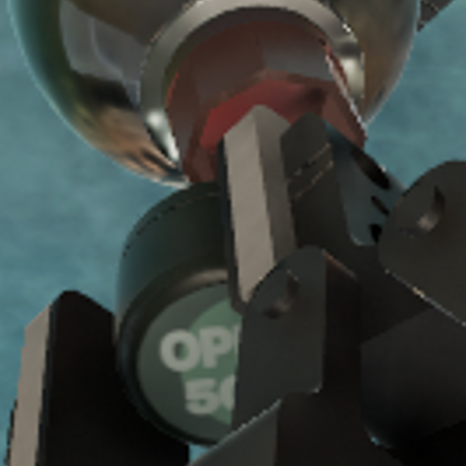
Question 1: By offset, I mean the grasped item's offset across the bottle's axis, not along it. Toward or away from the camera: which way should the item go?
Toward the camera

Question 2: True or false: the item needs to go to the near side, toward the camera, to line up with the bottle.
True

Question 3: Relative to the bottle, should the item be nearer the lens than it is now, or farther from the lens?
Nearer

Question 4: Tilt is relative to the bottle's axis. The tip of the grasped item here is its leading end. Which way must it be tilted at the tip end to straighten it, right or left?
left

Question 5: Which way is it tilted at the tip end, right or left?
right

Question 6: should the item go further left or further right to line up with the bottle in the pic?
further right

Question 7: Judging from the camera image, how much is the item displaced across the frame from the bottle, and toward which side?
10 mm toward the left

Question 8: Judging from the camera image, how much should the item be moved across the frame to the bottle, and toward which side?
10 mm toward the right
